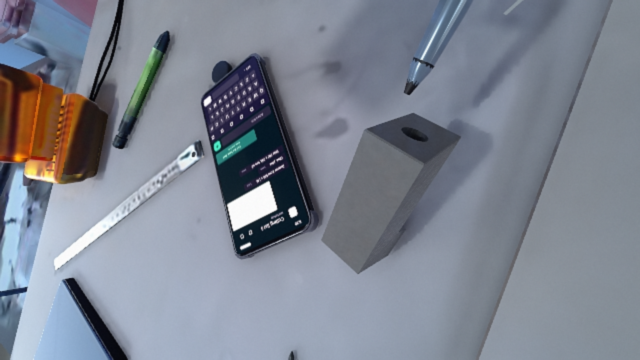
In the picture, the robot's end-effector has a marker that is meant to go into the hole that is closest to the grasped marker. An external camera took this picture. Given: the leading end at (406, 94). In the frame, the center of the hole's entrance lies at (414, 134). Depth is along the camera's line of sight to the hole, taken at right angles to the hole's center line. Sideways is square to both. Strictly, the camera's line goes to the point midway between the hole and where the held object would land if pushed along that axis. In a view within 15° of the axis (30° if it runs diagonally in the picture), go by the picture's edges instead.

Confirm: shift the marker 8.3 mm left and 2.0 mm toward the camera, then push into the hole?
No. That move goes the wrong way. Swing the marker's back end 3° left and 11° toward the camera, pivoting on its leading end. Move the marker 8.3 mm right and 2.0 mm toward the camera. Then guide it straight in.
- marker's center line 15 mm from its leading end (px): (431, 46)
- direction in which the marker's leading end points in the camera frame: [-0.36, 0.82, 0.45]
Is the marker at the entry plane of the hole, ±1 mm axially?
no
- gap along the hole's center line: 10.7 mm
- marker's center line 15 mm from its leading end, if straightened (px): (429, 45)
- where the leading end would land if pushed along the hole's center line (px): (393, 123)
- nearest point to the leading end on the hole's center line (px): (430, 104)
